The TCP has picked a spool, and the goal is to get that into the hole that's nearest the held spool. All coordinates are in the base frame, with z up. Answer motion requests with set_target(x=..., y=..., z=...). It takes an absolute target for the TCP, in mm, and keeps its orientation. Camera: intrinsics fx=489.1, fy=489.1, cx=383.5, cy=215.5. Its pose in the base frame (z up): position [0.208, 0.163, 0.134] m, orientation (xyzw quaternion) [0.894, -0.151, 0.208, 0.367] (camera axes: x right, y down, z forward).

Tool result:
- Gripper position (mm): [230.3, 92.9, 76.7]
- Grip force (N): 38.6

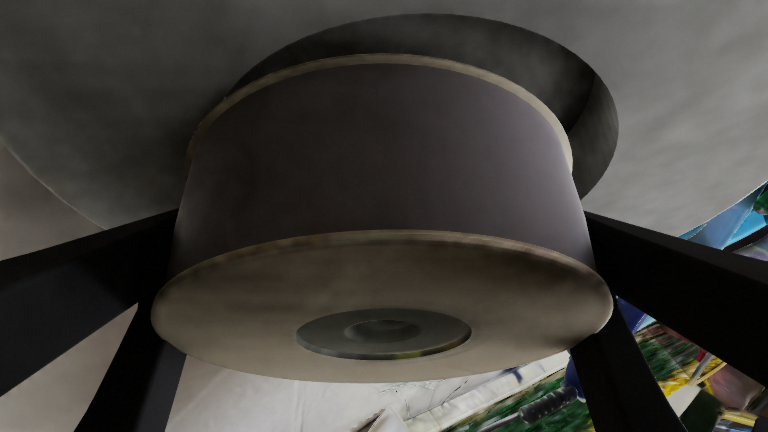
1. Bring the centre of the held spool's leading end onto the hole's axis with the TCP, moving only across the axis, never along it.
set_target(x=235.3, y=95.8, z=80.4)
